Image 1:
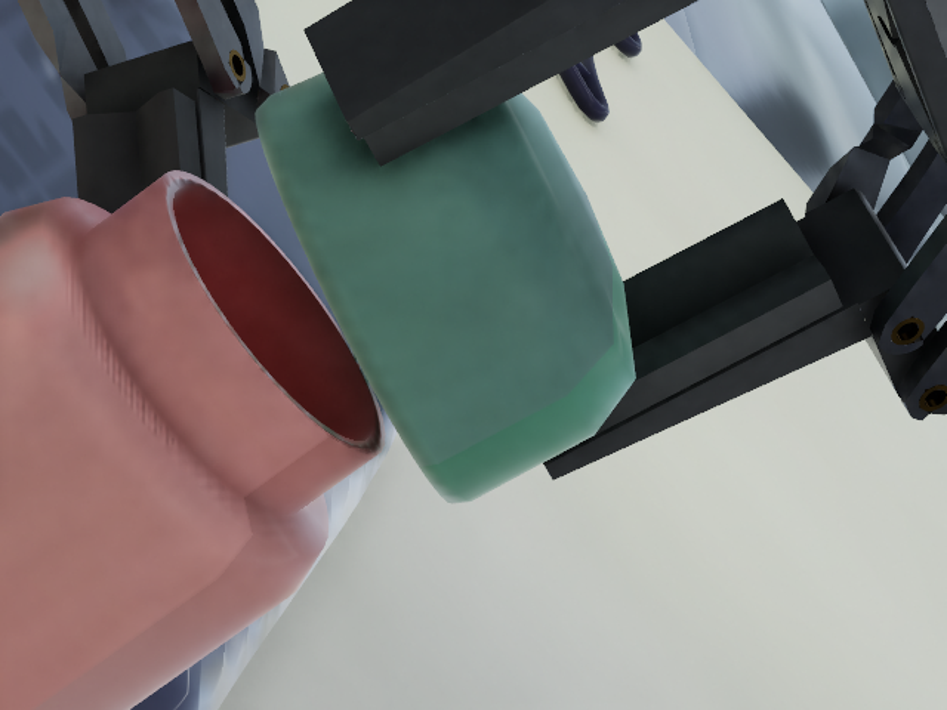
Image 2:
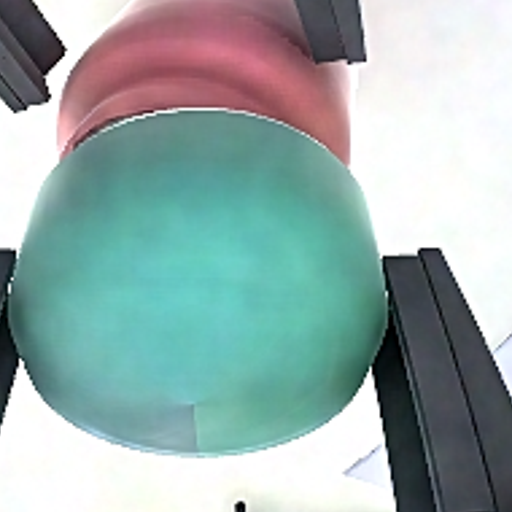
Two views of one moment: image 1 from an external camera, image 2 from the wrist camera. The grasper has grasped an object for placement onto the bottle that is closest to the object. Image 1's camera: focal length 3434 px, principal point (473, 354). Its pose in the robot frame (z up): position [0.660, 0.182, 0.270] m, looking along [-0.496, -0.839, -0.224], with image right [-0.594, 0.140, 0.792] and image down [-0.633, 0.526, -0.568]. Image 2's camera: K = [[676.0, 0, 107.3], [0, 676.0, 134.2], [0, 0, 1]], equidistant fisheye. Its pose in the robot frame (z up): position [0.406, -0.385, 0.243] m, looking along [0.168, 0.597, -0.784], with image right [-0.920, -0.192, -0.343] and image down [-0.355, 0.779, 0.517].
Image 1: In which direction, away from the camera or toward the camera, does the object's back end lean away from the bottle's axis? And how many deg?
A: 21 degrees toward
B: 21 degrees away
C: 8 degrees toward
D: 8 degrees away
D
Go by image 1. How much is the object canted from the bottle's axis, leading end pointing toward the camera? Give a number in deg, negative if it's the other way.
+8
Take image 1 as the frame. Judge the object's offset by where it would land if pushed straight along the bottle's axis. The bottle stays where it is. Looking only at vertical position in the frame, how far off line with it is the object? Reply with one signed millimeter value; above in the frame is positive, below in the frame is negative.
-6.8 mm
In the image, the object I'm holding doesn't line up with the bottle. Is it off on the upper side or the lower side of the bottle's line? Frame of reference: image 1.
lower
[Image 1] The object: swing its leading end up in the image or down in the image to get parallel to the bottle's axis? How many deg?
down, 10 degrees
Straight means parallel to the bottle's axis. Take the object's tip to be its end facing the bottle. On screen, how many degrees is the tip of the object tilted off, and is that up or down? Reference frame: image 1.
10°, up
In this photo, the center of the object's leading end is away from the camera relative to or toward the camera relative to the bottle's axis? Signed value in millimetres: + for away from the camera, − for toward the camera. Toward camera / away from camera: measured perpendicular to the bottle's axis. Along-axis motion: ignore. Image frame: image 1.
+6.3
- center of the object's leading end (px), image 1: (356, 306)
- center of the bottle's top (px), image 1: (275, 312)
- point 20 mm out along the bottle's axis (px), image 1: (374, 240)
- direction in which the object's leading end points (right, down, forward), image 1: [-0.90, 0.44, 0.08]
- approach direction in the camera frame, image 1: [-0.79, 0.57, 0.22]
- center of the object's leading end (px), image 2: (199, 245)
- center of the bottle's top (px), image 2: (170, 210)
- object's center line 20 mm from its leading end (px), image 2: (197, 315)
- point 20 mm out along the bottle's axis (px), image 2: (144, 268)
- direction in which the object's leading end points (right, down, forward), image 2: [0.13, -0.55, 0.83]
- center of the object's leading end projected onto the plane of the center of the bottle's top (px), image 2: (210, 217)
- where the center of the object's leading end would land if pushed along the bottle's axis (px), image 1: (308, 341)
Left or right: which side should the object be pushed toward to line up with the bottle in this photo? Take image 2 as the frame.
left
